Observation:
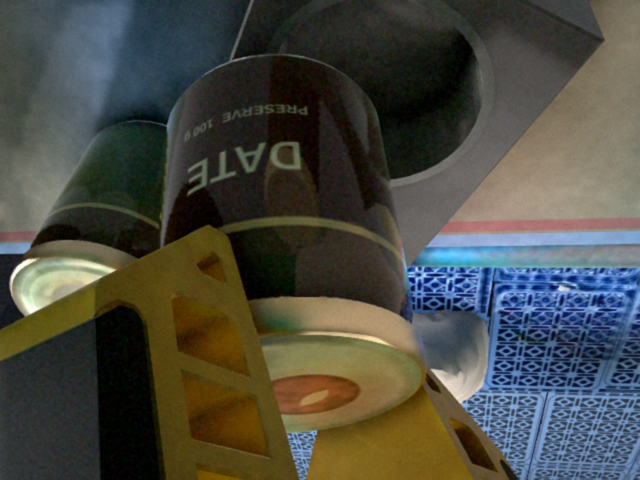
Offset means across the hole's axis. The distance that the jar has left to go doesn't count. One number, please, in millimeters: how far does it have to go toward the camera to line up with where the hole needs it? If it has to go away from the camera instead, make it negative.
+5.0 mm
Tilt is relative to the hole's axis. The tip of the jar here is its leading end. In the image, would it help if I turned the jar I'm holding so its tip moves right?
Yes
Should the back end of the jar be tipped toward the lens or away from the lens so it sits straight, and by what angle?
Toward the lens, 8°
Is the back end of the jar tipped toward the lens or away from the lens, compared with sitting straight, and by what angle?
Away from the lens, 8°
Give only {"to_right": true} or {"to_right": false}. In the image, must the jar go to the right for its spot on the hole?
{"to_right": true}
